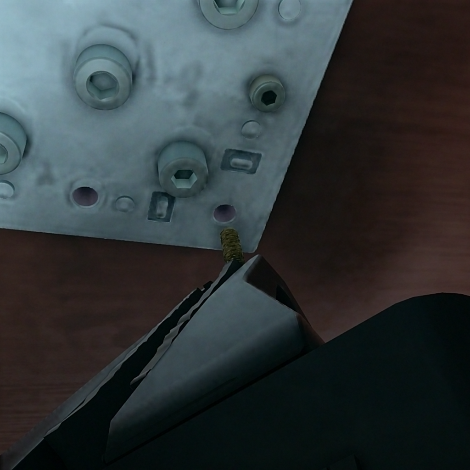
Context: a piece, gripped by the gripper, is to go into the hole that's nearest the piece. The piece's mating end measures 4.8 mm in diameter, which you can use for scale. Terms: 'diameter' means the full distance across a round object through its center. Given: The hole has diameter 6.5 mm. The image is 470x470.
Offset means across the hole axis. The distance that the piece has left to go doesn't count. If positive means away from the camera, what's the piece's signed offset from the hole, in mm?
-4.0 mm
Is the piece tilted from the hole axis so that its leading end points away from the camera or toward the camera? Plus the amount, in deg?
Away, 0.9°
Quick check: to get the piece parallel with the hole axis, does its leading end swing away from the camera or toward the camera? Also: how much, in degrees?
Toward, 0.9°
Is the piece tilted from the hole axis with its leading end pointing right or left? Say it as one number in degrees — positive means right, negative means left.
0.4
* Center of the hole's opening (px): (224, 214)
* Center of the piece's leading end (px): (228, 232)
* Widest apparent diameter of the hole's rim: 22 px
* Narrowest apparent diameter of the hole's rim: 17 px
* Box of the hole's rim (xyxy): [213, 205, 235, 222]
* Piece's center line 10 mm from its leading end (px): (233, 257)
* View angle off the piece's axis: 40.2°
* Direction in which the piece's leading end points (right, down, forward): [-0.15, -0.63, 0.76]
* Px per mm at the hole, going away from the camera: 2.7
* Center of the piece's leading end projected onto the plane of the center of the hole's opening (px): (222, 203)
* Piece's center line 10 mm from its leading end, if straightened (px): (234, 257)
